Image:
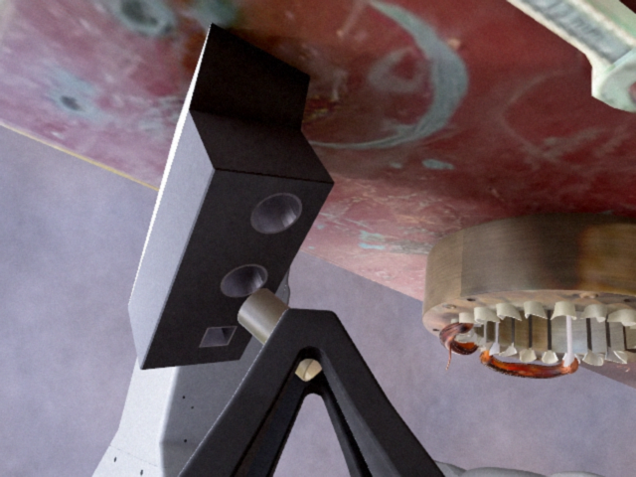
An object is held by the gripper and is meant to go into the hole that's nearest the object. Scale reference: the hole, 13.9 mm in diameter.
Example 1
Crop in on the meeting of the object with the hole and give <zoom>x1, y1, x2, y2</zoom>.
<zoom>170, 220, 310, 360</zoom>
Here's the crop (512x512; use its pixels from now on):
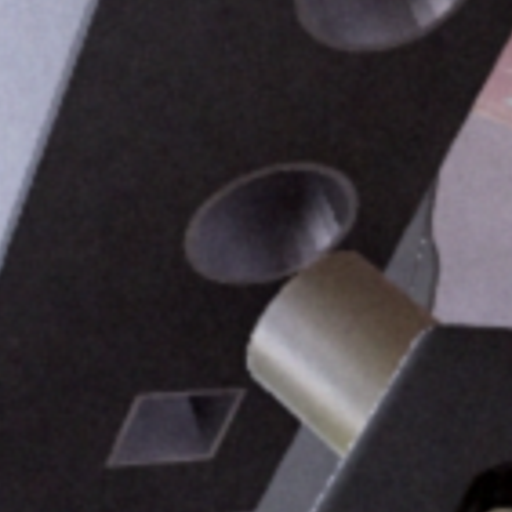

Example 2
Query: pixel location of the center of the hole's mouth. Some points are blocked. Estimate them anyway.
x=272, y=225

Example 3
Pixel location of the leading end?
x=306, y=314

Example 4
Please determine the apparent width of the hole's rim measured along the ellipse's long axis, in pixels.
161

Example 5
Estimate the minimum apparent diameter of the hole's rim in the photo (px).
97

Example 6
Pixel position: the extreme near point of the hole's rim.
x=254, y=178

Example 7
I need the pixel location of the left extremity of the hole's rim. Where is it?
x=196, y=255

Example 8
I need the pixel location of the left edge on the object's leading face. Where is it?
x=247, y=369

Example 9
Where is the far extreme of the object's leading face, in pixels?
x=317, y=350

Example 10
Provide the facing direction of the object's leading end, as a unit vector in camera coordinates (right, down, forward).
[-0.73, -0.53, 0.42]

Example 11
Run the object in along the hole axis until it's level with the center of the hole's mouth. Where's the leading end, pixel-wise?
x=265, y=211

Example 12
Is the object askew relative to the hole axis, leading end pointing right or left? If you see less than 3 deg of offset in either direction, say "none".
left

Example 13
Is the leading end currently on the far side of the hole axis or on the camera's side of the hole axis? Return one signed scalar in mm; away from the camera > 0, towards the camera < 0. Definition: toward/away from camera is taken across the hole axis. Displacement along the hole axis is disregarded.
-2

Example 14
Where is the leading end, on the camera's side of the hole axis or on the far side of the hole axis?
camera's side

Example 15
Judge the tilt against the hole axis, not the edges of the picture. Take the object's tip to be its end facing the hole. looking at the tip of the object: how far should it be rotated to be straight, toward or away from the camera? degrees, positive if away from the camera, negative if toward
+6°

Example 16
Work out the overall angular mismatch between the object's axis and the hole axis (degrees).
25
